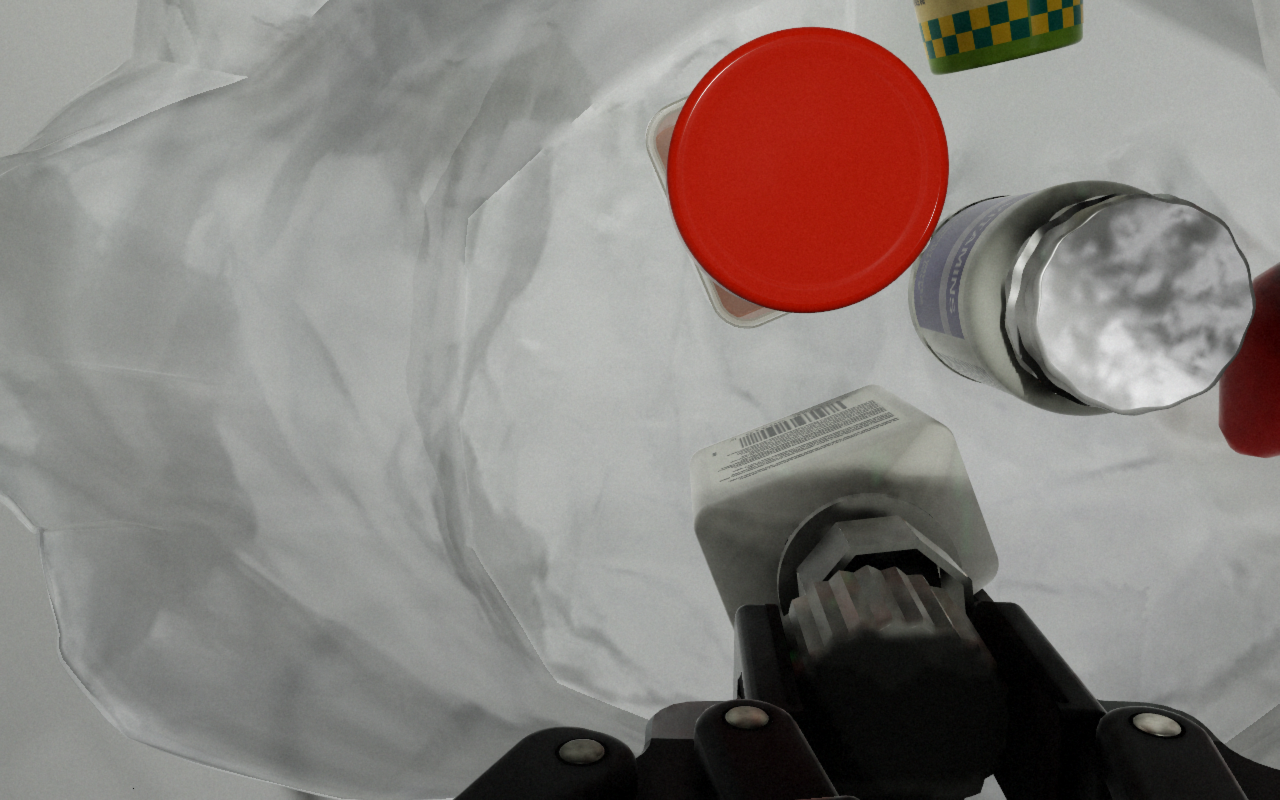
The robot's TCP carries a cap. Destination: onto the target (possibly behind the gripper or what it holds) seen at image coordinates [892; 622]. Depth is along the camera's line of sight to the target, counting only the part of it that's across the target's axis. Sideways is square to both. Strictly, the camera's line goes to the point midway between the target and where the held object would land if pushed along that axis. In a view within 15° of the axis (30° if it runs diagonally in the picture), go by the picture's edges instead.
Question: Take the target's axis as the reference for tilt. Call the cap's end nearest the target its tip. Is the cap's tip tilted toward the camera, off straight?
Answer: Yes.
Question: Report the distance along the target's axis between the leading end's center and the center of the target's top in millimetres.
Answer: 2 mm
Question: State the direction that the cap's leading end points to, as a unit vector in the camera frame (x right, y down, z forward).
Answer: [0.02, -0.21, 0.98]
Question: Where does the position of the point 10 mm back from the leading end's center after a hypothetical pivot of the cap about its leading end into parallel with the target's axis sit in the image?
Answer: (883, 690)
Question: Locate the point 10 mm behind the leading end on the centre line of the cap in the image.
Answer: (884, 695)
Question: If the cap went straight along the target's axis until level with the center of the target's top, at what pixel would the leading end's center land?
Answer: (868, 659)
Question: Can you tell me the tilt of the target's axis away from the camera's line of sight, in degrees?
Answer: 22
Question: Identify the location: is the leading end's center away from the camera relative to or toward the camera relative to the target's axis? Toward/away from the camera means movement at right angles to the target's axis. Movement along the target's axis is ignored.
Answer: Away
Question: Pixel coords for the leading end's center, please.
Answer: (871, 664)
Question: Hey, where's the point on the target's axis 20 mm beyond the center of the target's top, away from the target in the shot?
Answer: (922, 672)
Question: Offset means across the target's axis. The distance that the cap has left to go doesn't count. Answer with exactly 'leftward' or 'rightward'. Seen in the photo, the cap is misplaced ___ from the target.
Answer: leftward
